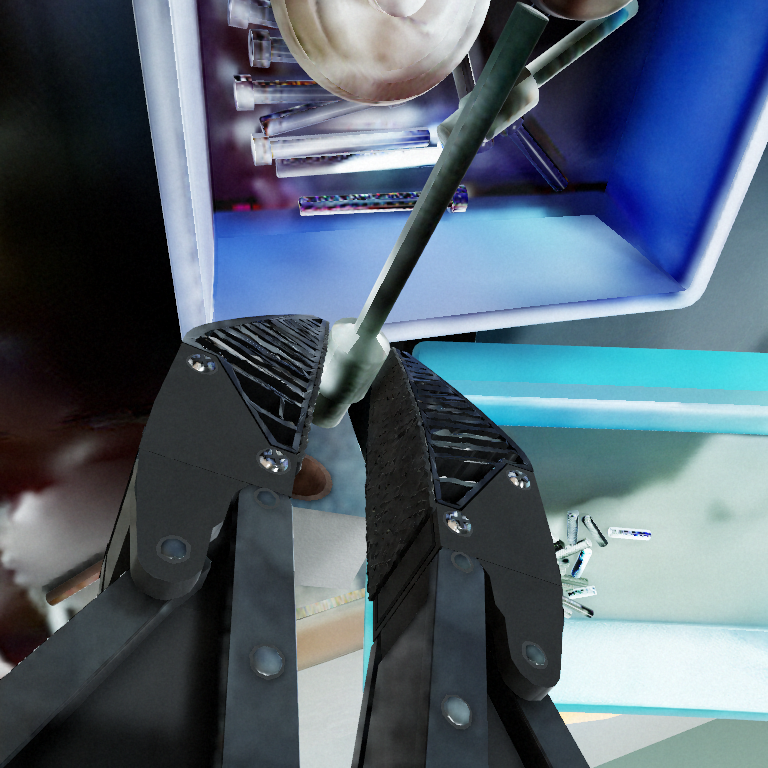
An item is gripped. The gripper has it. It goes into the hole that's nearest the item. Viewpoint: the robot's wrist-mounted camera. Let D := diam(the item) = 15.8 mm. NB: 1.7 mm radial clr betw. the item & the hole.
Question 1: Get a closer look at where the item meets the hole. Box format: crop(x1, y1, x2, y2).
crop(130, 190, 510, 570)
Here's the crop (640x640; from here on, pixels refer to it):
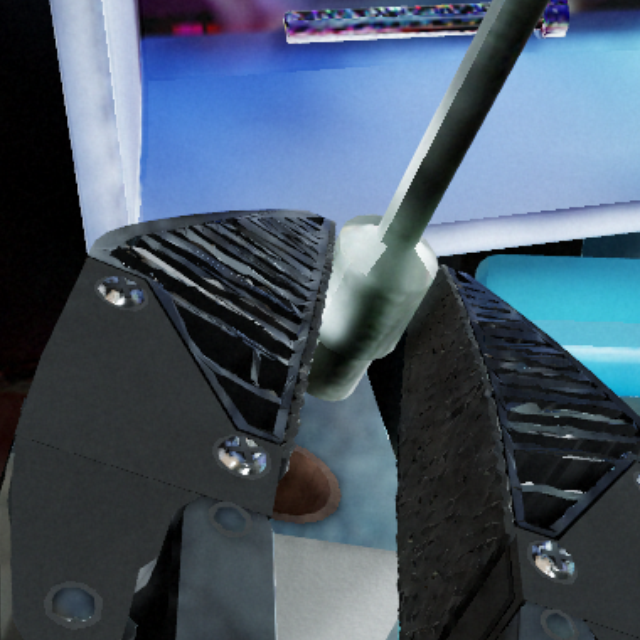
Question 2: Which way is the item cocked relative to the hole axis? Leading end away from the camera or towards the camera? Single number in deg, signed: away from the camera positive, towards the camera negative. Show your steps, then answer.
If it were straight, the item would be seen about 60° from end-on
It's seen about 44° from end-on
Its back end leans 60 - 44 = 16° towards the camera, so its leading end points away from the camera
=> 16
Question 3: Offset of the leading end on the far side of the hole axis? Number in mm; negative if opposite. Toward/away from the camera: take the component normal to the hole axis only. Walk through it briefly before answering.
Leading end at [324, 375], hole at [279, 477]
Gap along the axis ≈ 20.5 mm
Pushed straight in, it lands at [282, 466]
Its miss has a component of 11.1 px away from the camera
Scale that way ≈ 3.35 px/mm
Offset = 11.1 / 3.35 = 3.3 mm
=> 3.3
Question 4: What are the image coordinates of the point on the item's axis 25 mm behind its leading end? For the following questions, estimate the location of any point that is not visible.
[377, 274]
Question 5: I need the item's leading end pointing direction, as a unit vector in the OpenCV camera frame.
[-0.39, 0.65, 0.65]
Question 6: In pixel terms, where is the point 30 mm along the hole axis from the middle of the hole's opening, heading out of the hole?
[342, 338]
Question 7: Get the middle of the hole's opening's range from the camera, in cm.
18.9 cm
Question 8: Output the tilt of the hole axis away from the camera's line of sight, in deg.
54
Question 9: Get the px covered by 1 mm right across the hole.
5.7
